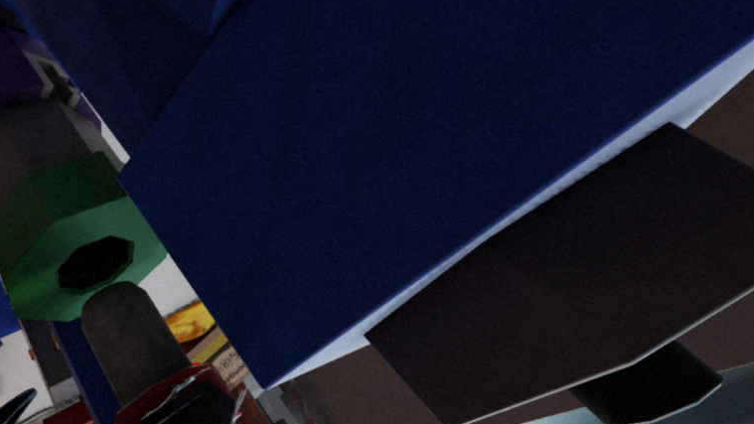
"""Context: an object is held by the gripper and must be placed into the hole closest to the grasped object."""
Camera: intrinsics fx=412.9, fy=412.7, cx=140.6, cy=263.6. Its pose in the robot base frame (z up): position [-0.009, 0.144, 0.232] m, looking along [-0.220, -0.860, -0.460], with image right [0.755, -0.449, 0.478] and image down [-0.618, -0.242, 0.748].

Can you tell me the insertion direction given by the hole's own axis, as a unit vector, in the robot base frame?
[0.00, 0.00, -1.00]

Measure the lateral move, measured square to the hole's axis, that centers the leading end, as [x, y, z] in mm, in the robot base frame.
[2.7, 1.5, 0.0]

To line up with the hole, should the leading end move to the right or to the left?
right

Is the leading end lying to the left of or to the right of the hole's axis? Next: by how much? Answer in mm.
2.0 mm left

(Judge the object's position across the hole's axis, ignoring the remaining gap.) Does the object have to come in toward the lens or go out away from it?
in

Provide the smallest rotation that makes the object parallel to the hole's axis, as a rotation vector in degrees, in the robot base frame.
[-1, 0, 0]

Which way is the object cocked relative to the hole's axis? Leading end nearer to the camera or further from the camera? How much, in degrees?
1 degree nearer

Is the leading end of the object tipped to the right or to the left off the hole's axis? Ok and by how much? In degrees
0 degrees
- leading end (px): (108, 299)
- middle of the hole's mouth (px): (96, 266)
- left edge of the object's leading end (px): (80, 315)

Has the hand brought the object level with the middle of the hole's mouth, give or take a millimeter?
no
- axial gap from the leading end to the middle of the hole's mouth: 12.7 mm
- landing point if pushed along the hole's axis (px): (92, 271)
